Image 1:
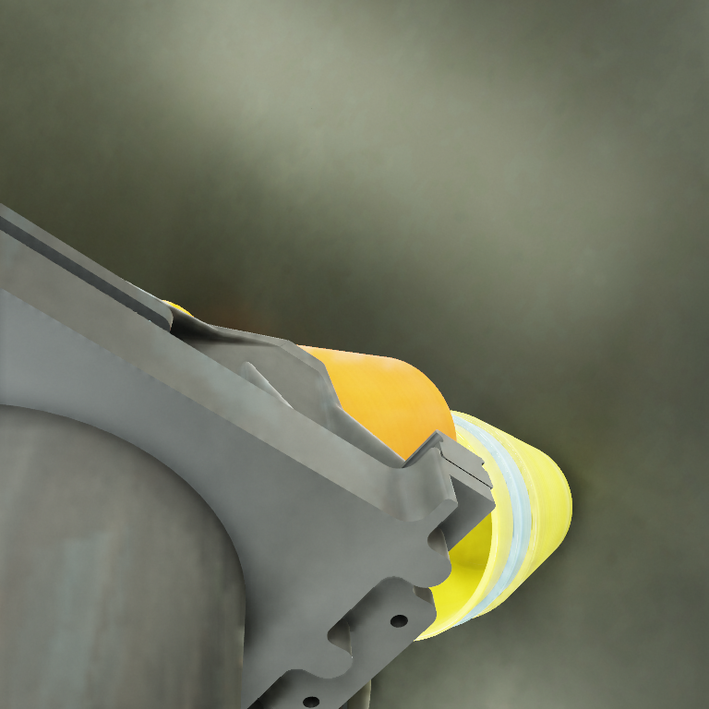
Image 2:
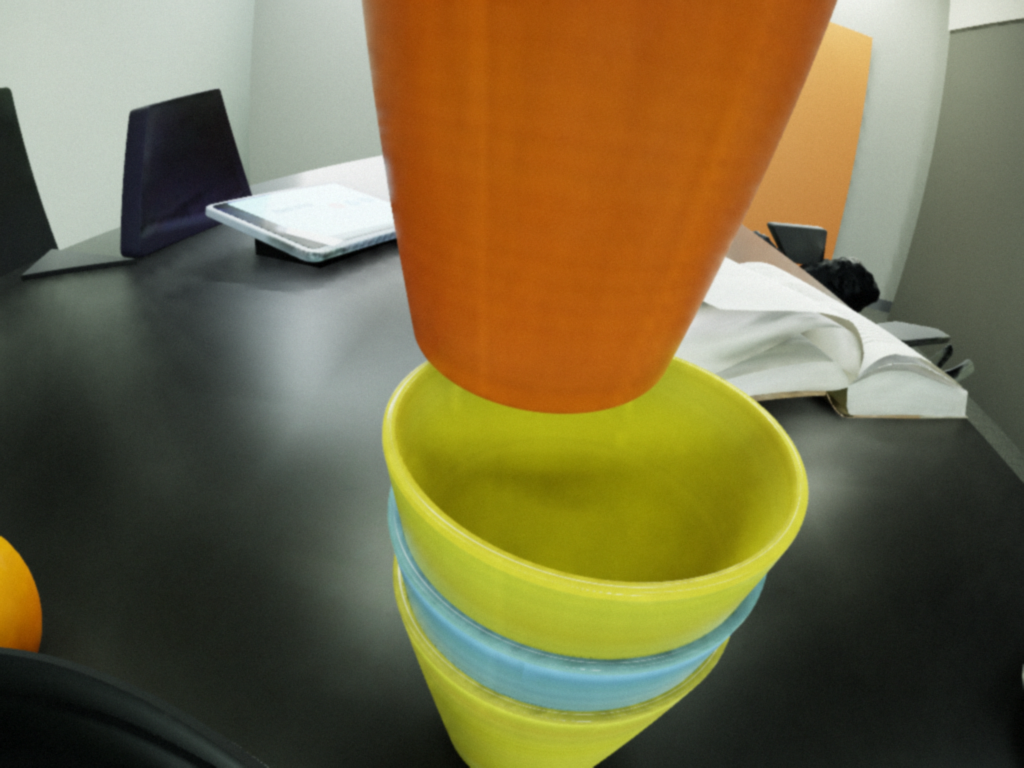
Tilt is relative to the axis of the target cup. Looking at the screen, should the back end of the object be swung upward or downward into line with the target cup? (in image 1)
upward
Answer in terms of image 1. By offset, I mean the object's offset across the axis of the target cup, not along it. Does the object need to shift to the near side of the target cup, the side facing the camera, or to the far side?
far
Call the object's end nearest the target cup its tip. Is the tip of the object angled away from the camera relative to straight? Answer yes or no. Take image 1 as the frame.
no
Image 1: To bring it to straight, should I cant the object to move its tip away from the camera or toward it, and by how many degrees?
Tip away from the camera, 5°
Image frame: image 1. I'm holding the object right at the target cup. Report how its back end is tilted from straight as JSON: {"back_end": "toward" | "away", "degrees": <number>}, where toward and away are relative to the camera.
{"back_end": "away", "degrees": 5}
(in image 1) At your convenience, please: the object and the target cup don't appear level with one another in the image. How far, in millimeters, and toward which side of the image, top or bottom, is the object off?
Toward the top, 27.4 mm
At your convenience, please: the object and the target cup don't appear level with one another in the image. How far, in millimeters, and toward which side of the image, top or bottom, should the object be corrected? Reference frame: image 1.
Toward the bottom, 27.4 mm
